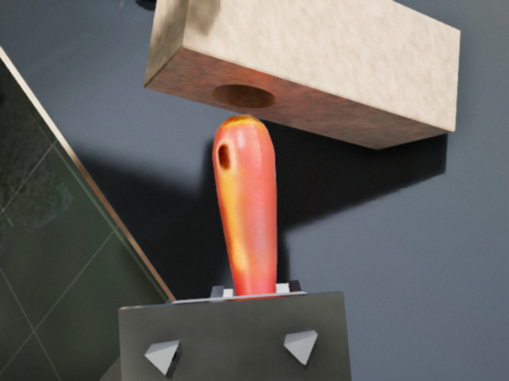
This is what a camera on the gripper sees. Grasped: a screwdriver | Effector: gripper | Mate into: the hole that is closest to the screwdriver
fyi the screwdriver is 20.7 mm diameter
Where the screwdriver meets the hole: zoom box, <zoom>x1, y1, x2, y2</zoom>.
<zoom>80, 30, 360, 310</zoom>
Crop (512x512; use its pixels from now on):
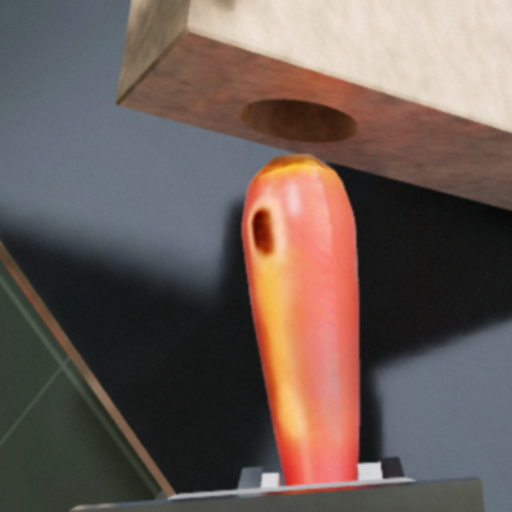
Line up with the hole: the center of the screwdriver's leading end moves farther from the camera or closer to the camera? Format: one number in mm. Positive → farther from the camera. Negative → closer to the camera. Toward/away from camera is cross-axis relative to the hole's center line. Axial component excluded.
-0.7
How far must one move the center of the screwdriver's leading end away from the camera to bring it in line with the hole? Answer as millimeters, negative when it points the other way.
-0.7
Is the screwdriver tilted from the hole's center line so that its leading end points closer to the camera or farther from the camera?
Closer
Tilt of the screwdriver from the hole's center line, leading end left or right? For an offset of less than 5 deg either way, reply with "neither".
Left
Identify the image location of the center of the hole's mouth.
[298, 122]
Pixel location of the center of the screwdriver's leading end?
[292, 158]
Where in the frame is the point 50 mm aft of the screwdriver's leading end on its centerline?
[317, 429]
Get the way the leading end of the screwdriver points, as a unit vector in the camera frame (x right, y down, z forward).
[-0.09, -1.00, 0.03]
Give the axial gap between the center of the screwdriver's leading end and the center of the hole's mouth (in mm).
6.7 mm
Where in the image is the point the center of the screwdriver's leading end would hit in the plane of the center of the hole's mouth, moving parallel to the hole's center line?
[296, 123]
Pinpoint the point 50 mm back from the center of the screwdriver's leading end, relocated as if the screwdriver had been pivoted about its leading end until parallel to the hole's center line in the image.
[258, 431]
